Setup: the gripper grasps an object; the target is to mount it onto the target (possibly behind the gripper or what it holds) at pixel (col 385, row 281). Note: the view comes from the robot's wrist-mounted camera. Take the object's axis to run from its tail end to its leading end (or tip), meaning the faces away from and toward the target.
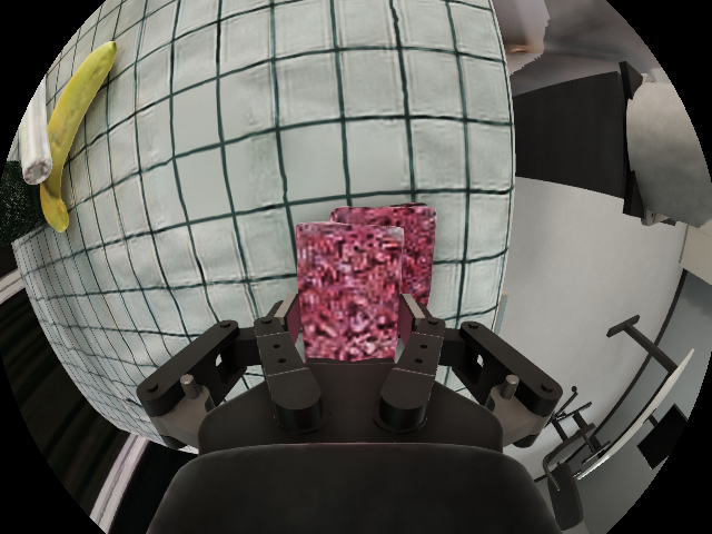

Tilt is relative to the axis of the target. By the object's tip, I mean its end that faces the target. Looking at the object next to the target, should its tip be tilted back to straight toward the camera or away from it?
Its tip should be tilted back toward the camera.

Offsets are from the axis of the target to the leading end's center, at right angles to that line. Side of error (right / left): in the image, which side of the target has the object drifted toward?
Left

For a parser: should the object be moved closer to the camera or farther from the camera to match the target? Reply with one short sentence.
It should be moved closer to the camera.

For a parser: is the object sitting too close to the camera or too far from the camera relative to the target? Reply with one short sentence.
It is too far from the camera.

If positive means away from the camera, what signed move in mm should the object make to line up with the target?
-7 mm

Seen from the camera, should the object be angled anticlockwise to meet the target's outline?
Yes

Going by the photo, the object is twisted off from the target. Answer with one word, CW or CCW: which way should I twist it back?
CCW

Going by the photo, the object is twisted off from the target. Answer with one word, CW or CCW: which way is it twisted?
CW
